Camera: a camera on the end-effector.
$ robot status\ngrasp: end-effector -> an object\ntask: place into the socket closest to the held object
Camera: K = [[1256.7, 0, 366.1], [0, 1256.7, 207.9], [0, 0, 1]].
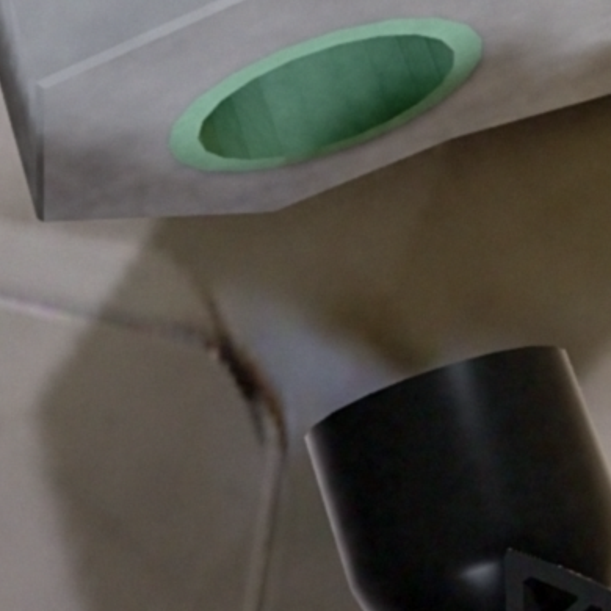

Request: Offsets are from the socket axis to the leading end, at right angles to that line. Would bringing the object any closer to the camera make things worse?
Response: No

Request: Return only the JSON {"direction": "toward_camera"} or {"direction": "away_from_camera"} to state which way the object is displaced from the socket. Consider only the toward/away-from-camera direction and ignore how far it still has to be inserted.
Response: {"direction": "away_from_camera"}

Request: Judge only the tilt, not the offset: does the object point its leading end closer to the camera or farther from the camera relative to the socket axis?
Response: farther

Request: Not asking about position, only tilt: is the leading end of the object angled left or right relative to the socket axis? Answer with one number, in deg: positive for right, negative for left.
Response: 0.6
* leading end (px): (436, 397)
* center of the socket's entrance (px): (327, 101)
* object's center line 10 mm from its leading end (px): (470, 498)
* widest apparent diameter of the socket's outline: 270 px
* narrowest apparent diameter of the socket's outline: 93 px
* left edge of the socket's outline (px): (200, 146)
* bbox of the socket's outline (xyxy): [197, 34, 453, 159]
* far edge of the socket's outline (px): (342, 141)
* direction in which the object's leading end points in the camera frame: [-0.30, -0.89, 0.33]
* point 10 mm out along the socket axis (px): (359, 192)
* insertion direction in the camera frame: [-0.32, -0.91, 0.26]
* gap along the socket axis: 31 mm
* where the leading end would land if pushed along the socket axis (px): (334, 111)
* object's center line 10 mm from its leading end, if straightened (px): (471, 498)
